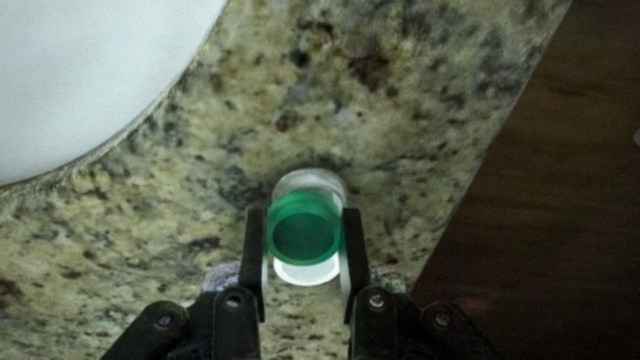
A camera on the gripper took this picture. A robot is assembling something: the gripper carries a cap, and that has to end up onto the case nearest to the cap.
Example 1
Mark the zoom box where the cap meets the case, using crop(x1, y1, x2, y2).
crop(230, 150, 370, 290)
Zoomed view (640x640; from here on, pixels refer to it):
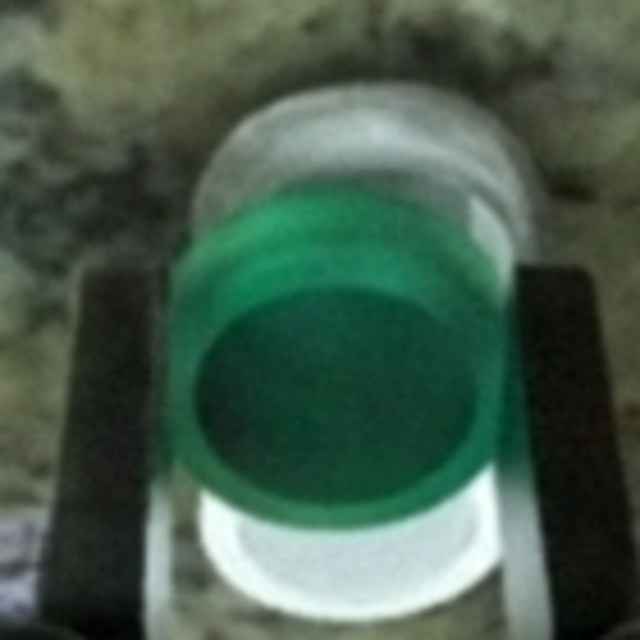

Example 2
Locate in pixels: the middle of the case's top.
[374, 273]

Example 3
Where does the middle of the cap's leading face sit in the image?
[334, 332]

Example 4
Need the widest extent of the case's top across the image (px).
304 px

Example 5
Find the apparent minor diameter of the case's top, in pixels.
214 px

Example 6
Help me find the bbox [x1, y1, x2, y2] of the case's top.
[220, 159, 524, 375]

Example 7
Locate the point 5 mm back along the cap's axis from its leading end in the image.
[335, 368]

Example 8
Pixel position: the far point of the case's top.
[378, 376]

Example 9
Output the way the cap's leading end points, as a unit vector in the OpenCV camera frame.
[-0.04, -0.54, 0.84]

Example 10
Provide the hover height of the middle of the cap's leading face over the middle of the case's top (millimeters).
6 mm

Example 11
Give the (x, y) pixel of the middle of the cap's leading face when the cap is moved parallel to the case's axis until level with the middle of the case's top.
[333, 283]

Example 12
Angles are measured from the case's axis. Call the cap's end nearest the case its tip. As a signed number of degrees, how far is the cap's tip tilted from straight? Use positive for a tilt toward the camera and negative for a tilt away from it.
-9°

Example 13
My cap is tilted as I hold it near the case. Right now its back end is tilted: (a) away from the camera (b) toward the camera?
b

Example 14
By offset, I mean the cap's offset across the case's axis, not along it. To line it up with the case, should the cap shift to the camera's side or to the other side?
the camera's side

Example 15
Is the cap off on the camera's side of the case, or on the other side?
the other side

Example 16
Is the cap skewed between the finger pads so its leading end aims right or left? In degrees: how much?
0 deg
